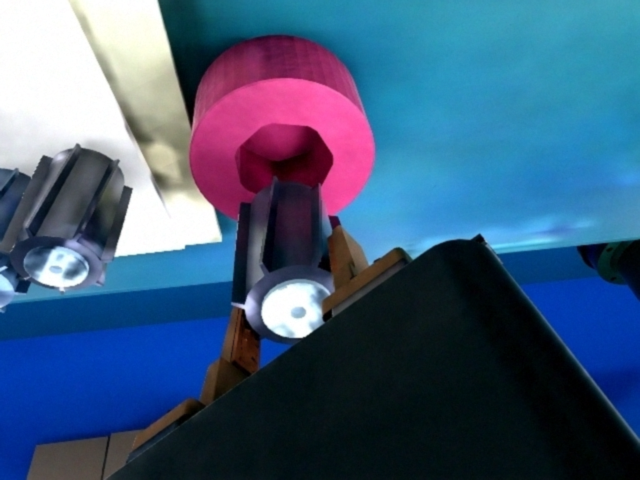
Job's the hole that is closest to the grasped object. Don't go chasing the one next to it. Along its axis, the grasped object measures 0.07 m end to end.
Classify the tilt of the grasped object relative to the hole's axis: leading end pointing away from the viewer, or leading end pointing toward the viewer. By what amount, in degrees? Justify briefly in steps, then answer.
Leading end at (287,216)
50 mm back along its center line: (294,279)
If it were straight, that would be at (296,298)
The difference has a component of 16.3 px toward the viewer
At about 1.47 px/mm, that's 16.3 / 1.47 = 11.1 mm
Its rear end leans asin(11.1 / 50) = 13° that way, so its leading end points away from the viewer
Answer: 13° away
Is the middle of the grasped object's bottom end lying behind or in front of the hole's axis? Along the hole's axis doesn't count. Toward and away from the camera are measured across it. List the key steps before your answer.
Leading end at (287,216), hole at (284,165)
Gap along the axis ≈ 24.6 mm
Pushed straight in, it lands at (284,185)
Its miss has a component of 20.1 px away from the viewer
Scale that way ≈ 1.51 px/mm
Offset = 20.1 / 1.51 = 13.3 mm
Answer: Behind
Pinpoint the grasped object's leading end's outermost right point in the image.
(327,212)
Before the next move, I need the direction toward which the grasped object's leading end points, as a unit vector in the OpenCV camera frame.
[-0.11, -0.55, 0.83]
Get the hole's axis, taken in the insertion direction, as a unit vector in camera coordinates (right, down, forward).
[-0.12, -0.72, 0.68]
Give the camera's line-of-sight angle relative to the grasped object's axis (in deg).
31
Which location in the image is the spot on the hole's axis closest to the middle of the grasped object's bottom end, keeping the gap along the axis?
(287,196)
